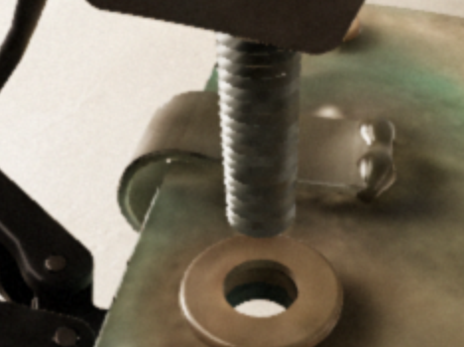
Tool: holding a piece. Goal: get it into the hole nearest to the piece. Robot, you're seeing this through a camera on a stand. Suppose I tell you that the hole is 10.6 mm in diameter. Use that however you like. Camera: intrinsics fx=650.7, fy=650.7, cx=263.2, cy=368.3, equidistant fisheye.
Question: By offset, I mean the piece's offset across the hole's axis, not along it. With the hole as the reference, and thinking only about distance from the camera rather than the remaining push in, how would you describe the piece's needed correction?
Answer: Closer to the camera

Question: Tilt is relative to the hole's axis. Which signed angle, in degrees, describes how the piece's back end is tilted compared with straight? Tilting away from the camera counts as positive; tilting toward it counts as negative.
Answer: -6°

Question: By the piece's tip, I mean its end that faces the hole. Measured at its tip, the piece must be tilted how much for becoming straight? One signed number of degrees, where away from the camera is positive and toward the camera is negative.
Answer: -6°

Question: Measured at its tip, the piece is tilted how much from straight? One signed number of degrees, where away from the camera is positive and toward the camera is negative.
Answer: +6°
